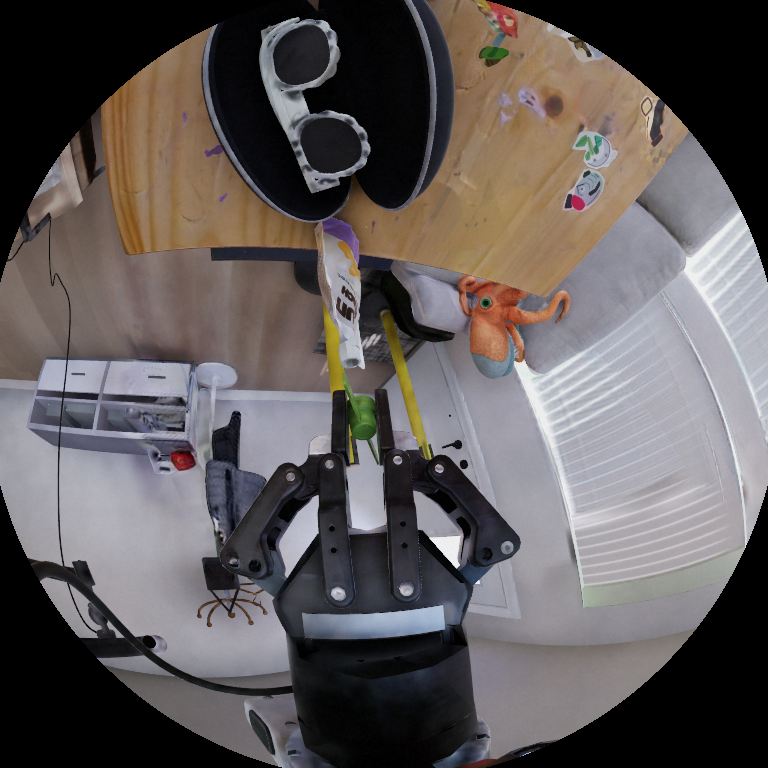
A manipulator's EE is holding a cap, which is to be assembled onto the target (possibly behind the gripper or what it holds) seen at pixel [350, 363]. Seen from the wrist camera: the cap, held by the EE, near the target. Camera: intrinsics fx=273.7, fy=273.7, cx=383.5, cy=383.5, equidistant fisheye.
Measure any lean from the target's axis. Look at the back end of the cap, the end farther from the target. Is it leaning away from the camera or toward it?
Toward it
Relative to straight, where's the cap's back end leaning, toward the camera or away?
It's leaning toward the camera.
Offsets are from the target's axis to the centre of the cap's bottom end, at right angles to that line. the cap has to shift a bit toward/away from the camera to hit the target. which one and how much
toward, 4.7 mm
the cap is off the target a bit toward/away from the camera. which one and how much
away, 4.7 mm
